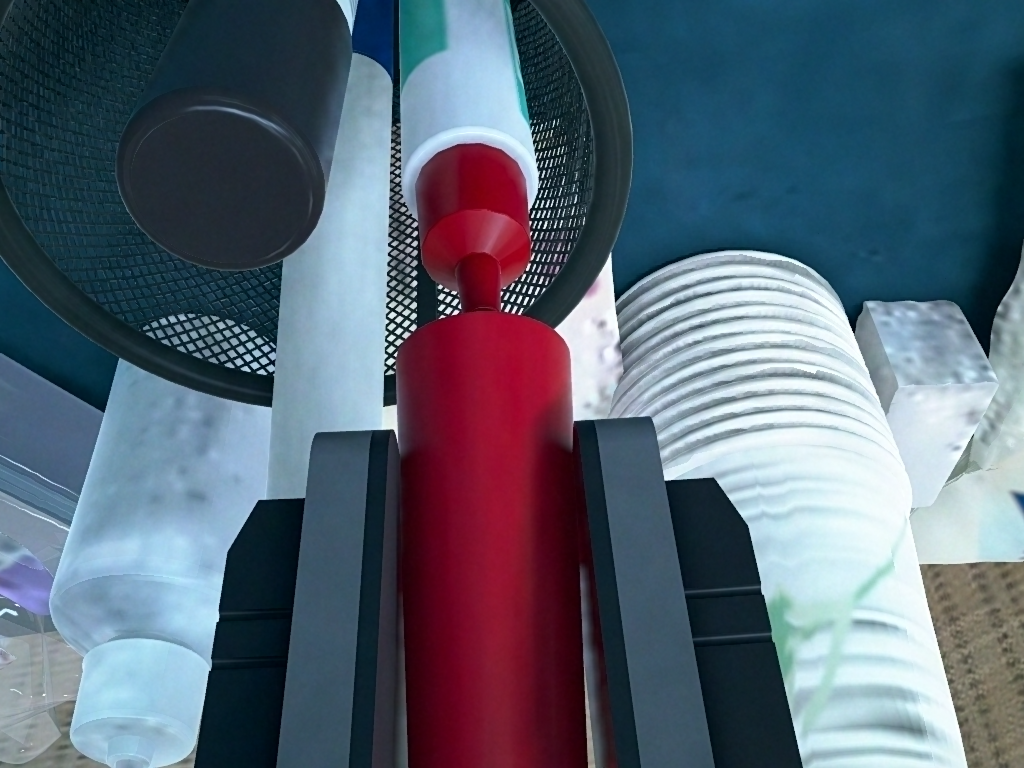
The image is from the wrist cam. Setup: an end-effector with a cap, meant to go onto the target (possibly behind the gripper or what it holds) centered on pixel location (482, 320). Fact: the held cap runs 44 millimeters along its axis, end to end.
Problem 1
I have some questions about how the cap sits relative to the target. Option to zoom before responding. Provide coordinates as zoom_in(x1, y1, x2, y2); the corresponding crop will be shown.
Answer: zoom_in(190, 250, 590, 650)
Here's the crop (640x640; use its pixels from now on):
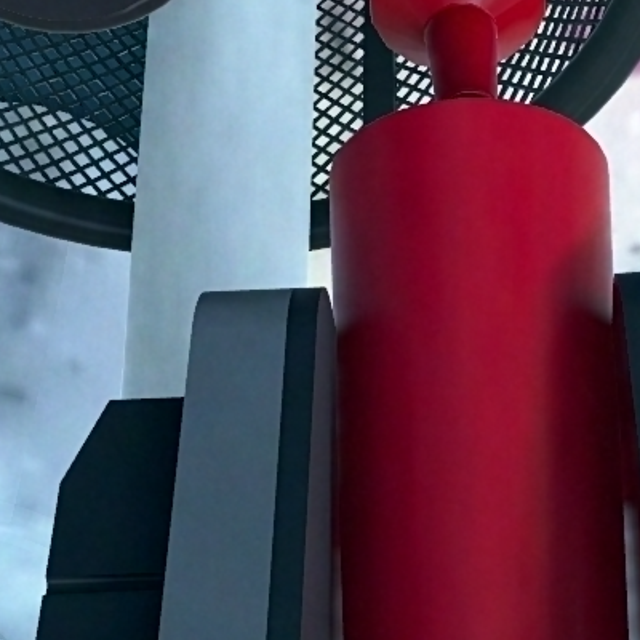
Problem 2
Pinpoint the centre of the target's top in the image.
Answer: [467, 113]
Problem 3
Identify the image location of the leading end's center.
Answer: [469, 176]
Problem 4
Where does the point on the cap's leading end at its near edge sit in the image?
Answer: [466, 95]
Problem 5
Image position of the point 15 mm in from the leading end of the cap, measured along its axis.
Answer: [477, 392]
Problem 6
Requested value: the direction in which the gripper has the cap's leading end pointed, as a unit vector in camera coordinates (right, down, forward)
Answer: [-0.04, -0.85, 0.52]
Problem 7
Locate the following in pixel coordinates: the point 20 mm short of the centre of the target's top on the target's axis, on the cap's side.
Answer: [475, 353]
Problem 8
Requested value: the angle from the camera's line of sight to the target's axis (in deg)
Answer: 43
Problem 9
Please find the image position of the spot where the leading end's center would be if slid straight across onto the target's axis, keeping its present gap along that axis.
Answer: [469, 175]
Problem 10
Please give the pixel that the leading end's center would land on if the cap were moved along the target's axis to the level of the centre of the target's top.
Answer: [466, 114]
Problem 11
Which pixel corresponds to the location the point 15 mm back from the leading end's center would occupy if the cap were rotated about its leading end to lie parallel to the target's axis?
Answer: [475, 364]
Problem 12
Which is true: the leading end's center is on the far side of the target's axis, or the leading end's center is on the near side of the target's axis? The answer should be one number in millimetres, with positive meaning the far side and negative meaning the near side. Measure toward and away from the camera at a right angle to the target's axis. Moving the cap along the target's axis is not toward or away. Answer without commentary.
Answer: 0
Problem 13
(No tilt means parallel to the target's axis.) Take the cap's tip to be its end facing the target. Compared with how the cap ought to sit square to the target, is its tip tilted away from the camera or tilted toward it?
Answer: Toward it
